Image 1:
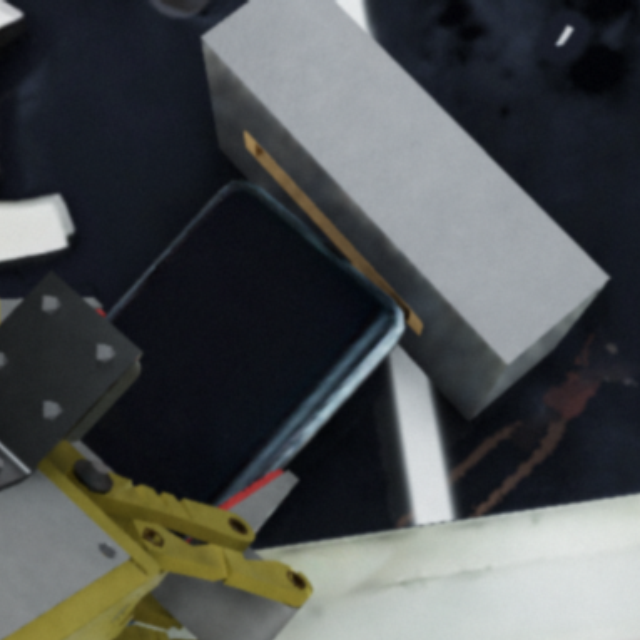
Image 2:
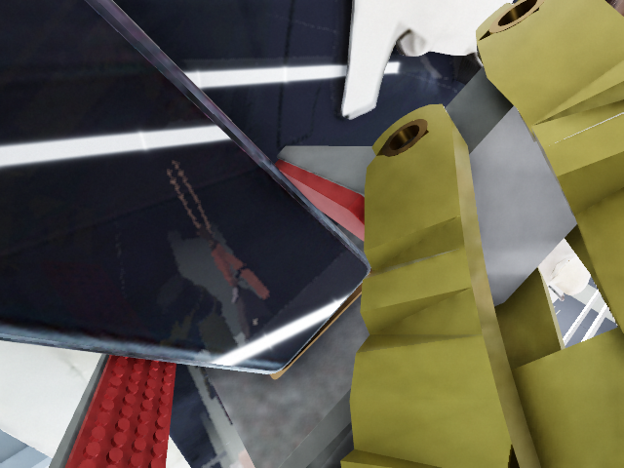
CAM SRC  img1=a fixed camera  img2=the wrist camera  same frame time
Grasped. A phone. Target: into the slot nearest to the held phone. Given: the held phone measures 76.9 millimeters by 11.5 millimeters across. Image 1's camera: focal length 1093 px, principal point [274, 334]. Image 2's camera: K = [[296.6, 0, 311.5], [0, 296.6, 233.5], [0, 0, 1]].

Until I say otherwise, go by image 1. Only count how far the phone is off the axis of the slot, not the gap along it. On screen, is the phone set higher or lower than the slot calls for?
lower

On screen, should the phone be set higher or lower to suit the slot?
higher

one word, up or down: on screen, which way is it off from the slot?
down

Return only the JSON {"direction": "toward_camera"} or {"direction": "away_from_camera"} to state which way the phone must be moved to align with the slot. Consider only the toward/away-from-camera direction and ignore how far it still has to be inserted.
{"direction": "away_from_camera"}

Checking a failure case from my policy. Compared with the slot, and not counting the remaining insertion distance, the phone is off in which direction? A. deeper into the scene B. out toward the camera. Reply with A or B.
B

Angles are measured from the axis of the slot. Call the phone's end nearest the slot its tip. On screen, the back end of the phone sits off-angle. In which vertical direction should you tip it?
Up

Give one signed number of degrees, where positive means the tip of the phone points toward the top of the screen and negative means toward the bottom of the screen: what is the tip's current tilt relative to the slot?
9

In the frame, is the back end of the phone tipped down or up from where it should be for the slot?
down

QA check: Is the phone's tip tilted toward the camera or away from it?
The tip is tilted 3° toward the camera.

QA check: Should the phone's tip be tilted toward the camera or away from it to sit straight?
The tip should be tilted 3° away from the camera.

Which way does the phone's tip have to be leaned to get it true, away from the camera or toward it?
Away
